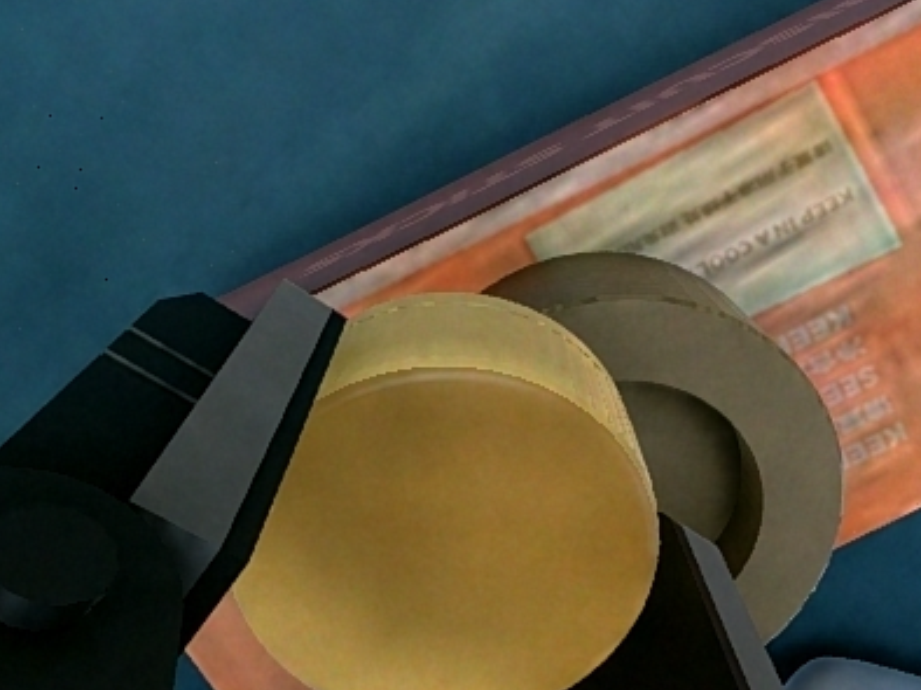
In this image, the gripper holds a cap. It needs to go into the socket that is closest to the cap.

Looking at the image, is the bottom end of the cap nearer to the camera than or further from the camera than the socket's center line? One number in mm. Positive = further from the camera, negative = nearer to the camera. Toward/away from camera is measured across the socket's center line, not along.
-24.0

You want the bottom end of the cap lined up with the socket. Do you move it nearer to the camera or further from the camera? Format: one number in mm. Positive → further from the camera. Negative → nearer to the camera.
24.0

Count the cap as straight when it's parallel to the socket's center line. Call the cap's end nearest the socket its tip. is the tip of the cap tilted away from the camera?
no

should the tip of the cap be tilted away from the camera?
yes

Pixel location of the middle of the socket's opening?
(620,515)

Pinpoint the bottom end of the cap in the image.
(451,460)

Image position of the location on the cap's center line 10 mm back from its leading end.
(448,516)

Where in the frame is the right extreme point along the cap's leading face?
(629,434)

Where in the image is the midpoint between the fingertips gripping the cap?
(452,516)

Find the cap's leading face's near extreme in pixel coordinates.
(419,293)

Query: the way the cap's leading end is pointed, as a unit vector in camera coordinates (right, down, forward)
[-0.06, -0.32, 0.95]

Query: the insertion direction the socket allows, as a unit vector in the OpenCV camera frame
[-0.05, -0.26, 0.97]

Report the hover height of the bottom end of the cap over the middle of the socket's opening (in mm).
22.1

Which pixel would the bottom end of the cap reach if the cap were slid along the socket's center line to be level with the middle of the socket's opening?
(457,382)

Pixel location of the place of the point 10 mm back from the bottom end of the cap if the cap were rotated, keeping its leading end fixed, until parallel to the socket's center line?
(446,510)
